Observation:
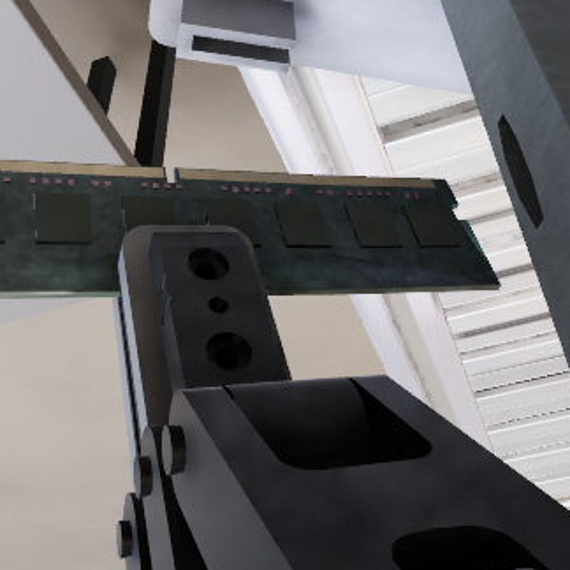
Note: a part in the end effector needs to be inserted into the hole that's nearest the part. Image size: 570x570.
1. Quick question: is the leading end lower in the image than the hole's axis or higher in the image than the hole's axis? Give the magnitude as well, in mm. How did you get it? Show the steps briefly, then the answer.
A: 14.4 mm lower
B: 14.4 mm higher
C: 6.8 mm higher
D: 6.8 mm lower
Leading end at [470, 231], hole at [518, 168]
Gap along the axis ≈ 8.3 mm
Pushed straight in, it lands at [507, 235]
Its miss has a component of 68.4 px down in the image
Scale that way ≈ 4.76 px/mm
Offset = 68.4 / 4.76 = 14.4 mm
Answer: A
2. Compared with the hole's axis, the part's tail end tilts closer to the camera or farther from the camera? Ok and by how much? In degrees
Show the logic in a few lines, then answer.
If it were straight, the part would be seen about 67° from end-on
It's seen about 57° from end-on
Its tail end leans 67 - 57 = 10° closer to the camera, so its leading end points farther from the camera
Answer: Closer, 10 degrees
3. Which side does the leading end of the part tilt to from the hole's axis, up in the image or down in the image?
Up
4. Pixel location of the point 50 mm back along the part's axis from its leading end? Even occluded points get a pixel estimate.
[241, 228]
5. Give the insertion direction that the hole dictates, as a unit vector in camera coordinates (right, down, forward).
[0.98, 0.13, 0.18]
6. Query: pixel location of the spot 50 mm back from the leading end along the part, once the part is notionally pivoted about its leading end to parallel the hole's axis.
[234, 200]
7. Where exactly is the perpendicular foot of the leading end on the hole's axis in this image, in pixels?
[481, 162]
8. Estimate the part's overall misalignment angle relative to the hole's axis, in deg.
12 degrees
